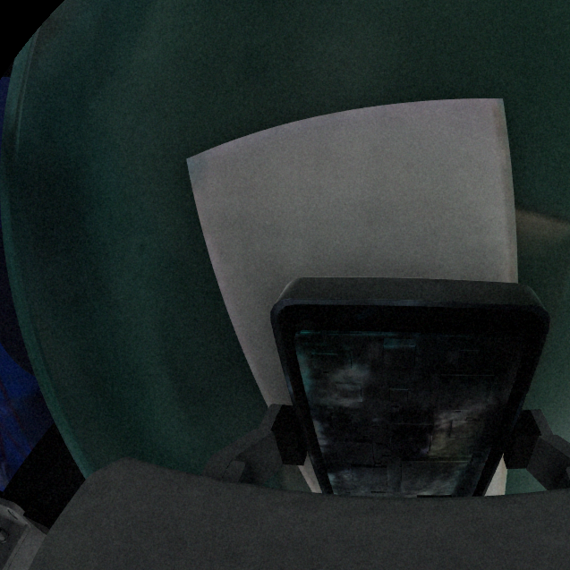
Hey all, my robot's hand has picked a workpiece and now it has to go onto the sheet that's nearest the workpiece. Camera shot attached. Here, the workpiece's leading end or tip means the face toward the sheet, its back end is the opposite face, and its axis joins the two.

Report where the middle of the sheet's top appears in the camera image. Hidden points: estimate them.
(397, 404)
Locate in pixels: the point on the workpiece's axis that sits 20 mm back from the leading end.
(405, 455)
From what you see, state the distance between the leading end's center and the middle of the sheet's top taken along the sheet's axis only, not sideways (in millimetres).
17 mm
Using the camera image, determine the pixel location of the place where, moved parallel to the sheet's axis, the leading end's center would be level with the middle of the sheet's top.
(399, 389)
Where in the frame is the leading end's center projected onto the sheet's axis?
(403, 429)
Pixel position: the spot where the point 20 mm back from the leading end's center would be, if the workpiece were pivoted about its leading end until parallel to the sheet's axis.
(415, 448)
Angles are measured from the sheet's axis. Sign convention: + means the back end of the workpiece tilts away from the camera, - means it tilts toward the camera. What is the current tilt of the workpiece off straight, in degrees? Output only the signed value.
+8
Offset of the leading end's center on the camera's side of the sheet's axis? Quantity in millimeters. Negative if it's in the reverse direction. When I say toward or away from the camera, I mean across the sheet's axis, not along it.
8
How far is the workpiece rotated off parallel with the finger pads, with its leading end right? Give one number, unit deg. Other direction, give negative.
0
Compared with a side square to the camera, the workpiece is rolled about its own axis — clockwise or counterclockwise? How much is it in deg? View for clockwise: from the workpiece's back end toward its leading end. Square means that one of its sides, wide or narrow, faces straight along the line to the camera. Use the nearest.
Clockwise, 1 degree
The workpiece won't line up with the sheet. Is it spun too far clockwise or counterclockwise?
It's spun 9° too far clockwise.
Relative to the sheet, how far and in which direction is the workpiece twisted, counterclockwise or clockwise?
It's twisted 9° clockwise.
